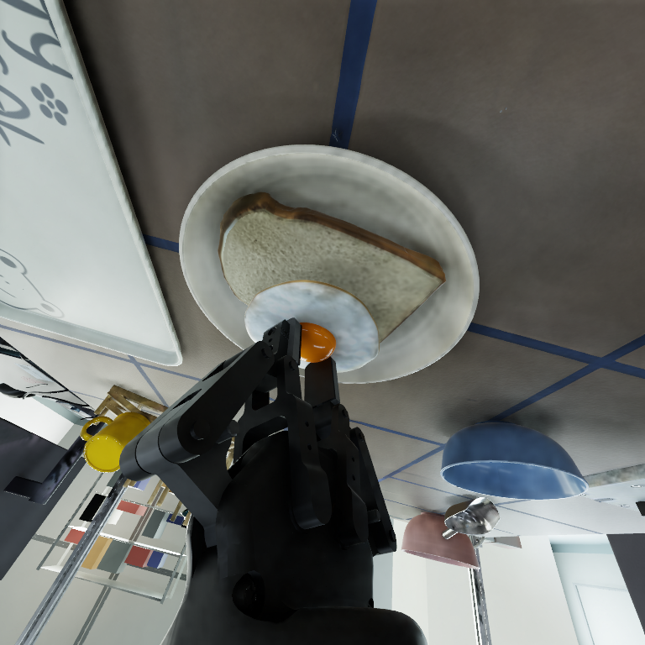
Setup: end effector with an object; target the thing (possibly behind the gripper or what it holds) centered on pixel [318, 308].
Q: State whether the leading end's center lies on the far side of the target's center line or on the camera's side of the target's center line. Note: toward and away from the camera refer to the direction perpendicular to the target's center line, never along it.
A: Far side

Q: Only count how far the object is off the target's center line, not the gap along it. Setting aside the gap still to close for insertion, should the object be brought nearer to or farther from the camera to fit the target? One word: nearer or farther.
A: nearer

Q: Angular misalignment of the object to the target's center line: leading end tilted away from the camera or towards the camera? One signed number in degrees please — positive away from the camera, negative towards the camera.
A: 1.3
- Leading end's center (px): (312,332)
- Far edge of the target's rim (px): (299,373)
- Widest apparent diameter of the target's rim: 296 px
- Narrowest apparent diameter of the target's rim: 218 px
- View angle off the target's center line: 46.9°
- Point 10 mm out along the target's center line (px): (315,319)
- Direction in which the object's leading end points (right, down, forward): [0.19, -0.72, 0.67]
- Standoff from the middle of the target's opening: 13.1 mm
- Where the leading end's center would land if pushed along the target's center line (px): (316,318)
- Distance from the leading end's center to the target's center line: 10.9 mm
